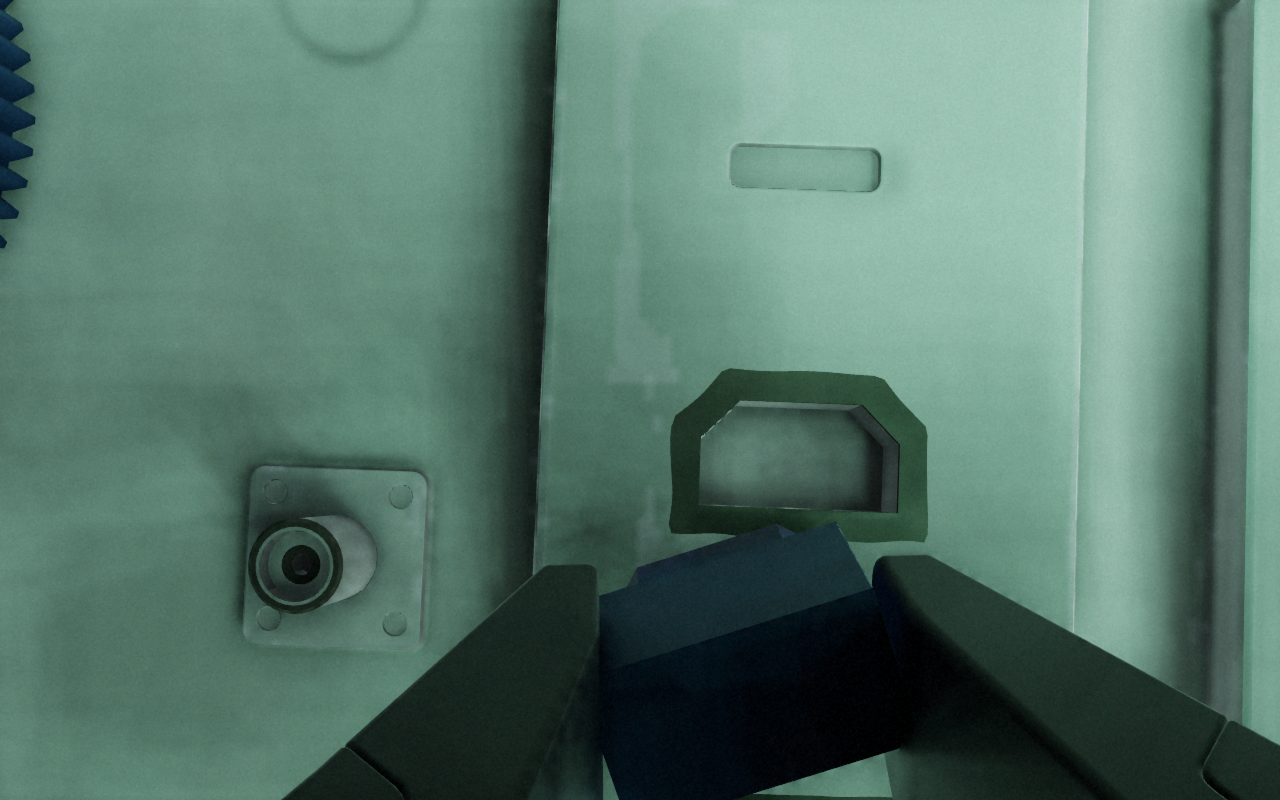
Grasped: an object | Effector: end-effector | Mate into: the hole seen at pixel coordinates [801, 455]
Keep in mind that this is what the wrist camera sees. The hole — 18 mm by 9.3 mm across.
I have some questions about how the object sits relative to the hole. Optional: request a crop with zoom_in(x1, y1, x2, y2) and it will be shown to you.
zoom_in(370, 120, 1050, 800)
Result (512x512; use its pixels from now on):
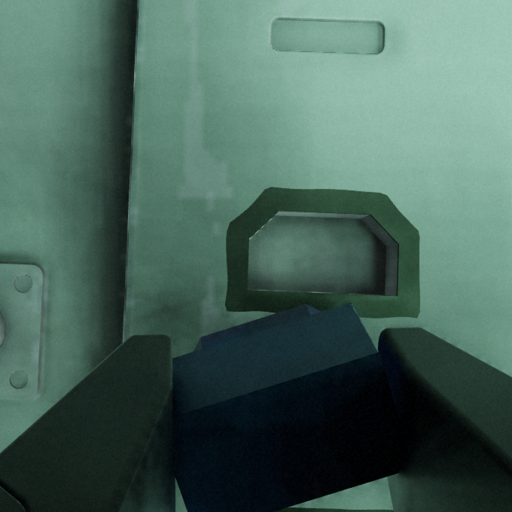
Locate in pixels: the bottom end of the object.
(263, 351)
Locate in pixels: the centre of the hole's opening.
(325, 252)
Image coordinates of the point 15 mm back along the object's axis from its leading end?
(274, 398)
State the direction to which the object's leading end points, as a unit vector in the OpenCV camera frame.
[-0.02, -0.20, 0.98]
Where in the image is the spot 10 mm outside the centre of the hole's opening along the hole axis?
(332, 250)
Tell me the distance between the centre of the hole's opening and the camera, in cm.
13.7 cm
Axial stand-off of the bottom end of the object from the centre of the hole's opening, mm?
Can't tell exactly from nearly end-on: roughly 4 to 18 mm. A side view would settle it.
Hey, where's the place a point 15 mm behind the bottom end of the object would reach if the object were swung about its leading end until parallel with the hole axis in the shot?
(267, 361)
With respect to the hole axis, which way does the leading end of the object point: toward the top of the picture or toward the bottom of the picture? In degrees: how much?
Up, 14.5°
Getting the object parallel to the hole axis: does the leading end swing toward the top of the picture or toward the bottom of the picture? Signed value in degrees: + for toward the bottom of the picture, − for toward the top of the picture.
14.5
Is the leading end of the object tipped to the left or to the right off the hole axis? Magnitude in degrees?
Left, 2.9°
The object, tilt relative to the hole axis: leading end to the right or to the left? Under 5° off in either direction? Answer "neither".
neither
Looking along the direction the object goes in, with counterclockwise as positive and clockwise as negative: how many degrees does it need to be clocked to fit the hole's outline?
-22.0°
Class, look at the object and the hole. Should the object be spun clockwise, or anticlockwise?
clockwise
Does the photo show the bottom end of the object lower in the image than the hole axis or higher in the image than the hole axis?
Lower
